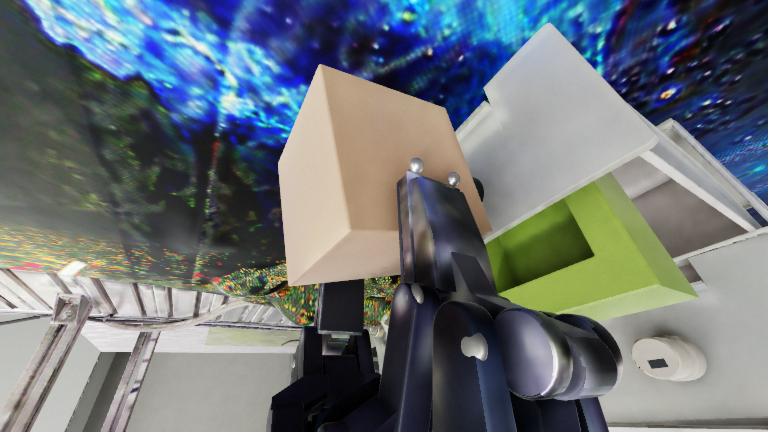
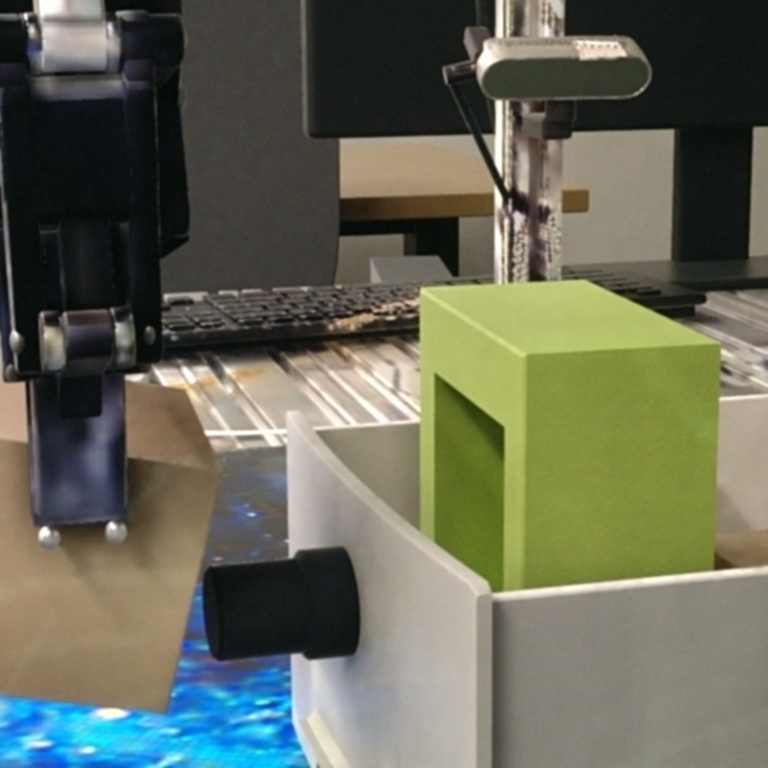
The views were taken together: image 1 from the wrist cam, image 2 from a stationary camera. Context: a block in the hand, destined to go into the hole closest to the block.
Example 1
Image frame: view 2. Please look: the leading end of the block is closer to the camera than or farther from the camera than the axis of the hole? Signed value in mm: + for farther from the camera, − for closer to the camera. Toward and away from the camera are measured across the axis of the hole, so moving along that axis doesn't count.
-0.3
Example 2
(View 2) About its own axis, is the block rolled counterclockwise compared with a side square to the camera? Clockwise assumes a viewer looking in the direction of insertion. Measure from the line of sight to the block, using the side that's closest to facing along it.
no
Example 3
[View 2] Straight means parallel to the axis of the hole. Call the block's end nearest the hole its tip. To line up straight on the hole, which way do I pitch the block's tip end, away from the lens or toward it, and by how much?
Toward the lens, 5°
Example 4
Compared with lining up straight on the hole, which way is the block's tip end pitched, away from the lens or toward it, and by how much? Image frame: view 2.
Away from the lens, 5°
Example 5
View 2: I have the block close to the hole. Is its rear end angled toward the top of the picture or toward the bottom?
Top
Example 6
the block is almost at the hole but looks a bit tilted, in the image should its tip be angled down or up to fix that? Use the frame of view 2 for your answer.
its tip should be angled up.
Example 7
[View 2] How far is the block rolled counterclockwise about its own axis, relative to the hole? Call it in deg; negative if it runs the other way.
-5
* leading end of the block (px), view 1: (422, 197)
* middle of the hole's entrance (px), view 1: (516, 229)
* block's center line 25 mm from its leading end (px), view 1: (379, 193)
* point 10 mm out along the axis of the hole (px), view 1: (505, 225)
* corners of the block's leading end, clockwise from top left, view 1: (446, 107), (494, 231), (403, 274), (379, 177)
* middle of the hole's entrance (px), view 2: (466, 520)
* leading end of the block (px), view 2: (177, 544)
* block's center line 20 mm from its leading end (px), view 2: (93, 533)
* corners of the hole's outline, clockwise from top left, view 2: (434, 371), (504, 427), (502, 685), (434, 600)
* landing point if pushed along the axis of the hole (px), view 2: (467, 522)
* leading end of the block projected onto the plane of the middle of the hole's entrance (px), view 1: (516, 229)
